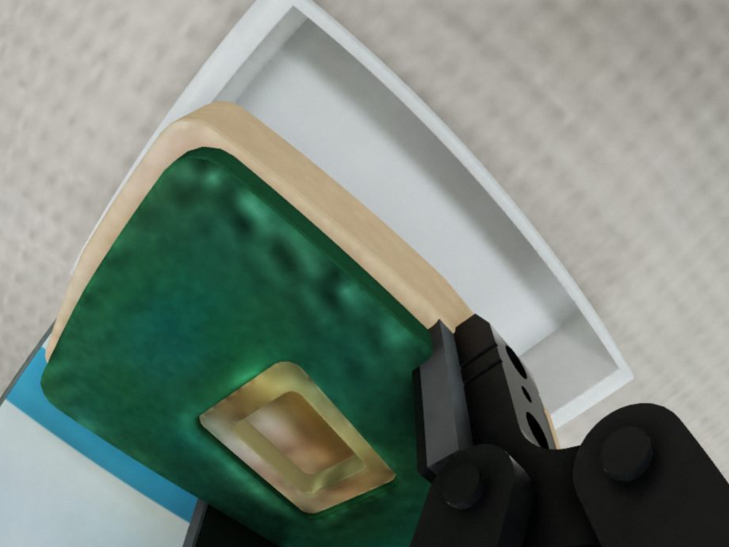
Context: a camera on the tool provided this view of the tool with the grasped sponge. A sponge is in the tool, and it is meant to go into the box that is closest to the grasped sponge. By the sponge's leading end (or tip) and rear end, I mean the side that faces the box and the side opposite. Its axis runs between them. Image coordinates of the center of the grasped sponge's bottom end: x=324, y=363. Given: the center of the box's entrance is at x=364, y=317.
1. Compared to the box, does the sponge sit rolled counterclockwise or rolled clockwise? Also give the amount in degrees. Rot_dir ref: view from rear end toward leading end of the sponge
0 degrees

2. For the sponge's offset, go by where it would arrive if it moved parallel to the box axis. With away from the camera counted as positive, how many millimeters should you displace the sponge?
-6.2 mm

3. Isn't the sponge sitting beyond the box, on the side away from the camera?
Yes

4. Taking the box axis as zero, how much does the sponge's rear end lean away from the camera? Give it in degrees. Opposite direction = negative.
+1

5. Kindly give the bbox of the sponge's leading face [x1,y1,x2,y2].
[66, 77, 569, 525]

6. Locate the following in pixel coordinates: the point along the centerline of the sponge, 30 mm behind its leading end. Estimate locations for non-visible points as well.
x=309, y=458

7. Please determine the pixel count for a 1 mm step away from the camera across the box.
3.4

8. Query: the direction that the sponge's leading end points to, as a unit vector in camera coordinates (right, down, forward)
[0.13, -0.64, 0.76]

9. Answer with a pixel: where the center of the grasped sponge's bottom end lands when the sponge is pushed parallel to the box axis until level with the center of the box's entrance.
x=329, y=334
